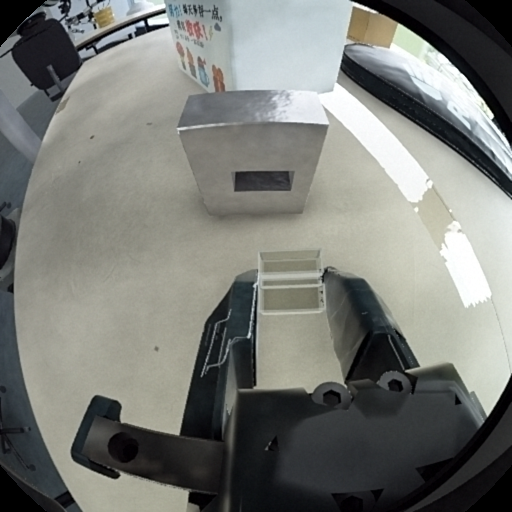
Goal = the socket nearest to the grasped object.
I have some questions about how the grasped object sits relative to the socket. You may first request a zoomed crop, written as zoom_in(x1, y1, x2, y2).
zoom_in(170, 130, 370, 330)
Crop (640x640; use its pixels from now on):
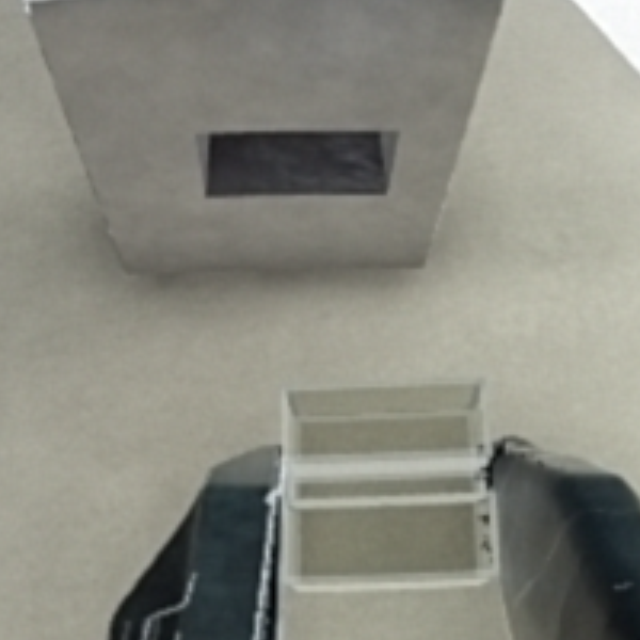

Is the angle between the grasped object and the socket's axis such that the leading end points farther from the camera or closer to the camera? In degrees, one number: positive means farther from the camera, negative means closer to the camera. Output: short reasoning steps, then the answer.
If it were straight, the grasped object would be seen about 70° from end-on
It's seen about 71° from end-on
Its tail end leans 71 - 70 = 1° farther from the camera, so its leading end points closer to the camera
Answer: -1

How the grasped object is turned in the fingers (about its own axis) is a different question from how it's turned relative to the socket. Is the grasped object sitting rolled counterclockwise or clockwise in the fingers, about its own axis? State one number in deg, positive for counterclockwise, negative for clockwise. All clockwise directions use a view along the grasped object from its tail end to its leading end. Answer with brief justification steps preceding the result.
Across its leading end, its midline runs from x=287, y=401 to x=478, y=393
Square in the fingers, that would run from x=287, y=397 to x=476, y=397
So it's rolled about 7° counterclockwise
Answer: +7

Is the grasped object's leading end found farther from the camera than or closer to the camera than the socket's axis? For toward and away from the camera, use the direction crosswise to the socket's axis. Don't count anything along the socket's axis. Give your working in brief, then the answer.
Leading end at x=383, y=397, socket at x=297, y=164
Gap along the axis ≈ 35.2 mm
Pushed straight in, it lands at x=367, y=203
Its miss has a component of 43.2 px farther from the camera
Scale that way ≈ 3.64 px/mm
Offset = 43.2 / 3.64 = 11.9 mm
Answer: Farther

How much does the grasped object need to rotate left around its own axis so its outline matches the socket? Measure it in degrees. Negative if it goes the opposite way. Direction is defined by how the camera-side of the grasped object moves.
-7

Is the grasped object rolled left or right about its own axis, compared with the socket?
Left

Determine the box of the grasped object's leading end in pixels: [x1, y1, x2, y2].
[281, 376, 485, 417]

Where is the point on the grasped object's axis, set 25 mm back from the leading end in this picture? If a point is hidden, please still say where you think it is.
x=389, y=565

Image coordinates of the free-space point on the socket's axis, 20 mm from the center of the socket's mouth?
x=301, y=273

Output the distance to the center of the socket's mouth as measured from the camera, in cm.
11.6 cm
